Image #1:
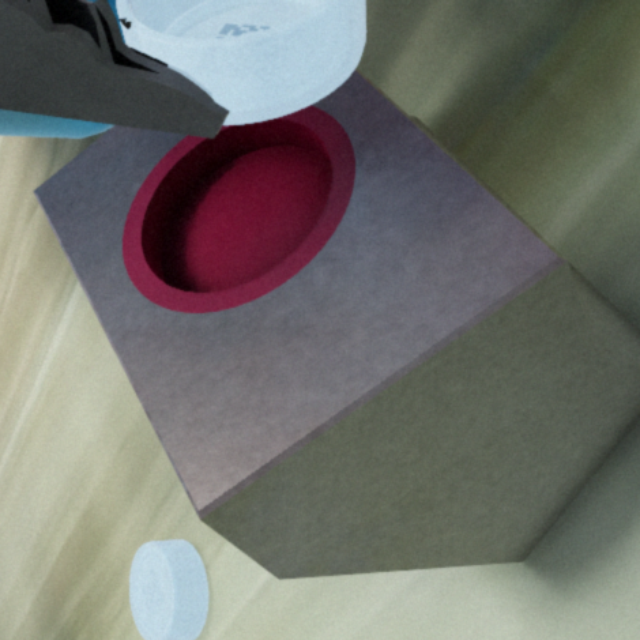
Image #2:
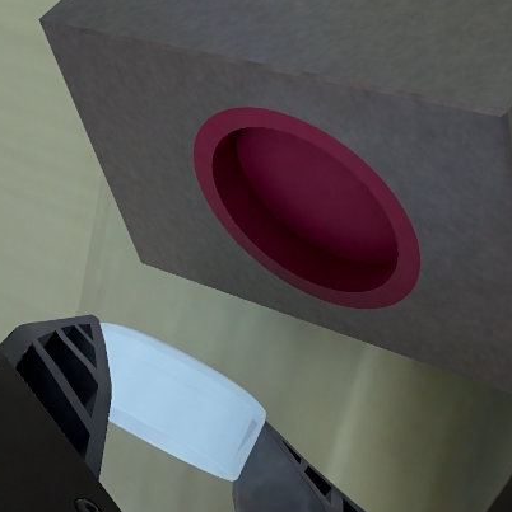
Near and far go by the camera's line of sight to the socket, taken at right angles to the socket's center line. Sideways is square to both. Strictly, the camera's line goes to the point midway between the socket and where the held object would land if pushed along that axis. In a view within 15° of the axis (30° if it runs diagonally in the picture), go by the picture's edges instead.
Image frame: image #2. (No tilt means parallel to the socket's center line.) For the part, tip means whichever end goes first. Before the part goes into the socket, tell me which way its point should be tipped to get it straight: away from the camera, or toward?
Away
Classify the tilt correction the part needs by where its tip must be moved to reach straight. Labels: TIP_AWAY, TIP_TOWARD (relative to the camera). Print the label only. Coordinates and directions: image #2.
TIP_AWAY
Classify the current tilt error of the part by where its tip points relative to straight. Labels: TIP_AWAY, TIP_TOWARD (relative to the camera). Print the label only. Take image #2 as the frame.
TIP_TOWARD
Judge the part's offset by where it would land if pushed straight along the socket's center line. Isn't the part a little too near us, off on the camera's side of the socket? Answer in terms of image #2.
No
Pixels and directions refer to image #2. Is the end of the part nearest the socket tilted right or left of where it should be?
left
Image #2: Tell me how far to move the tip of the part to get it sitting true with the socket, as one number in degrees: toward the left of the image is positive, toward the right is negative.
-12°
